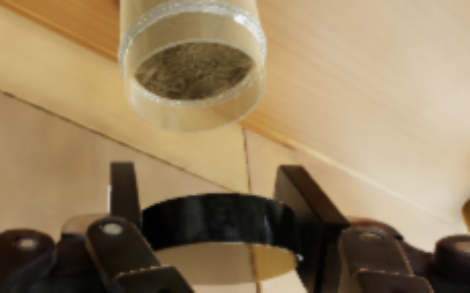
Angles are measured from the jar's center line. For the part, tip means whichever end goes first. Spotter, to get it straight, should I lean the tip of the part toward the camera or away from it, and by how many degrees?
Away from the camera, 9.5°

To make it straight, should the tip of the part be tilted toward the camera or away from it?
The tip should be tilted 9.5° away from the camera.

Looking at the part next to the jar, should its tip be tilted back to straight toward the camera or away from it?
Its tip should be tilted back away from the camera.

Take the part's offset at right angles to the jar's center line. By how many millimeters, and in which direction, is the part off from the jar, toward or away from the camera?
22.6 mm away from the camera

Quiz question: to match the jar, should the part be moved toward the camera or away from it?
Toward it
